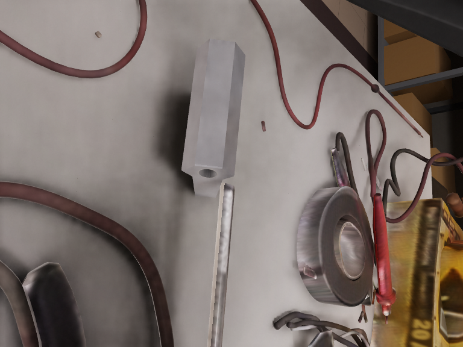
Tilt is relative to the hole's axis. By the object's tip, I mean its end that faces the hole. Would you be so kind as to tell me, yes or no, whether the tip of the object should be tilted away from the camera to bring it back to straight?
Yes
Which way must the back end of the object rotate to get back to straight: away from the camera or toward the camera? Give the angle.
Toward the camera, 5°
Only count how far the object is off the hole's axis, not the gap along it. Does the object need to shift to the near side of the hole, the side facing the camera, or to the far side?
near
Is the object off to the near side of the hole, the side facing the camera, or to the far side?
far
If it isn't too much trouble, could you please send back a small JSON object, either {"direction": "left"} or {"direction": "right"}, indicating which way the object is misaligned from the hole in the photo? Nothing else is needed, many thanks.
{"direction": "right"}
